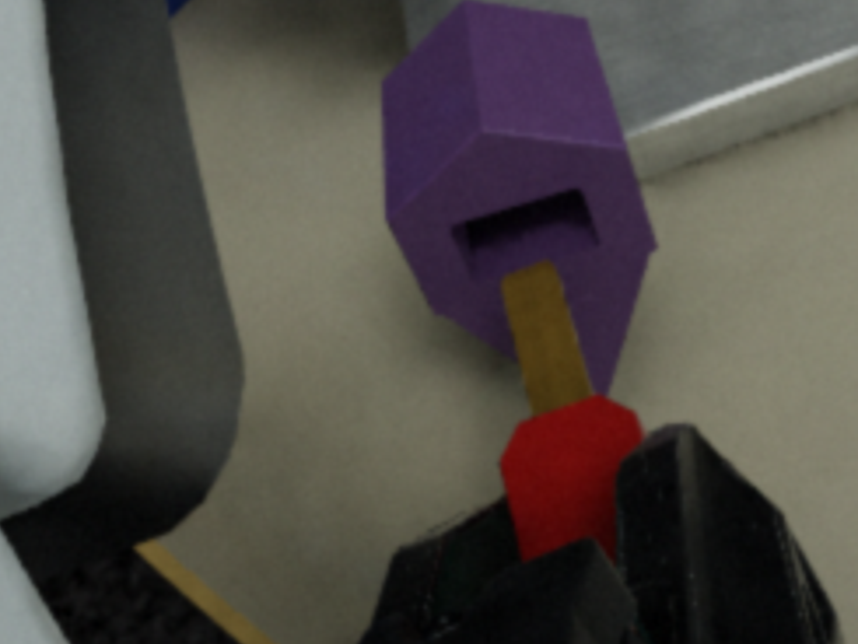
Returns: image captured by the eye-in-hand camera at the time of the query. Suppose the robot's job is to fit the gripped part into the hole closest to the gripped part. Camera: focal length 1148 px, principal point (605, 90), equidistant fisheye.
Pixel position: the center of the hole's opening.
(525, 236)

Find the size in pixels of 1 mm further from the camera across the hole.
4.4

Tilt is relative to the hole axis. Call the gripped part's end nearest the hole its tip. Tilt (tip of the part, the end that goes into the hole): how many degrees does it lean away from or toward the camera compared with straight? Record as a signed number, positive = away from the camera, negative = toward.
-7°

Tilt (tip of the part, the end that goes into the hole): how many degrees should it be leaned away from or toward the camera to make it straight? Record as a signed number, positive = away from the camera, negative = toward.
7°

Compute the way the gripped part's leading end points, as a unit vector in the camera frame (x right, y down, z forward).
[-0.24, -0.64, 0.73]

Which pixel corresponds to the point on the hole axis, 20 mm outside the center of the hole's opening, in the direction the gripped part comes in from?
(541, 320)

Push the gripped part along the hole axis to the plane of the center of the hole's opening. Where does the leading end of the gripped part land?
(516, 207)

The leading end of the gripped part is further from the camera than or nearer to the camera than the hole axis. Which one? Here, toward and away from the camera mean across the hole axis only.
nearer

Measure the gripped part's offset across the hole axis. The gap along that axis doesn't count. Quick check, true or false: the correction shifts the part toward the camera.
False

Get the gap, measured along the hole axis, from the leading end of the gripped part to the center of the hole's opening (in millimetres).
15.1 mm

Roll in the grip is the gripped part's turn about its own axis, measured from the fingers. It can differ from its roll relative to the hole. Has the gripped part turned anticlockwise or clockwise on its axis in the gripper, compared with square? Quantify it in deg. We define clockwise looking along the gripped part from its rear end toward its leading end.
clockwise, 7°

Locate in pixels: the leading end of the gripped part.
(526, 269)

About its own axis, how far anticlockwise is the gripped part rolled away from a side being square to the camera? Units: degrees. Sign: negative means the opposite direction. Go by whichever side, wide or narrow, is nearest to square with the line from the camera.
10

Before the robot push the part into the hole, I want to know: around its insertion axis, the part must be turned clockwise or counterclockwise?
Clockwise

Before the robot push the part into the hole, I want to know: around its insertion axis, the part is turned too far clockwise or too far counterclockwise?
Too far counterclockwise

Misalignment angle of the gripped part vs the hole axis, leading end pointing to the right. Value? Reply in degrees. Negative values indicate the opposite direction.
-3

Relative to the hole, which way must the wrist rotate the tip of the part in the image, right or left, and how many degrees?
Right, 3 degrees

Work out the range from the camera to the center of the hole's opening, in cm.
19.5 cm
